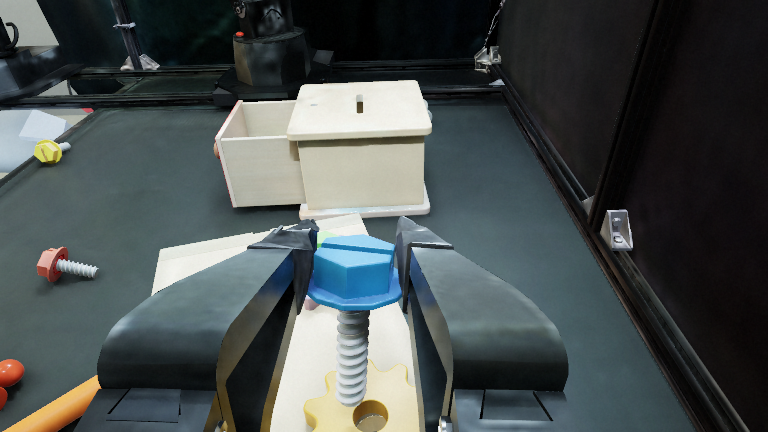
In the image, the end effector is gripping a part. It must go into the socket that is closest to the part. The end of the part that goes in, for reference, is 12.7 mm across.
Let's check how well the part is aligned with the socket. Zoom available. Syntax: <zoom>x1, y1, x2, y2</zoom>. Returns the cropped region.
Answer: <zoom>220, 222, 430, 432</zoom>
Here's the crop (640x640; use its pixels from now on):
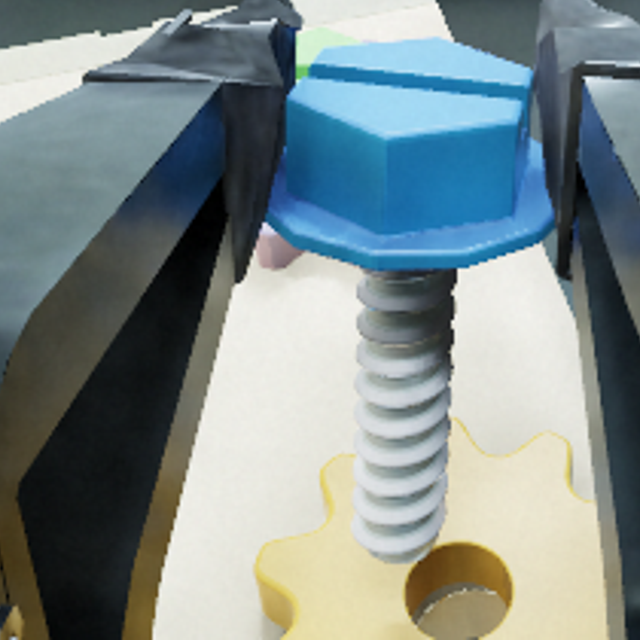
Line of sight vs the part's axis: 49 degrees
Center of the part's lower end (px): (398, 532)
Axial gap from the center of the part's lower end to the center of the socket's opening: 12.7 mm
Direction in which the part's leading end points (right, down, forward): [-0.05, 0.94, 0.33]
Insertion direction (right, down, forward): [0.03, 0.82, 0.57]

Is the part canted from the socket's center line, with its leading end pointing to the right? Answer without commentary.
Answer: No

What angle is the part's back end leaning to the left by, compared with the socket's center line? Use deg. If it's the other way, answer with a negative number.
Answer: -6
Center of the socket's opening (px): (458, 591)

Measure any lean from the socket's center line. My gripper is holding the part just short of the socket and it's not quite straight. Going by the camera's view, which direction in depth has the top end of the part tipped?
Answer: Away from the camera
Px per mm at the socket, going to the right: 8.0
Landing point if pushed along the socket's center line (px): (405, 592)
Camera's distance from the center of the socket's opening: 18.9 cm
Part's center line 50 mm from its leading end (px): (411, 157)
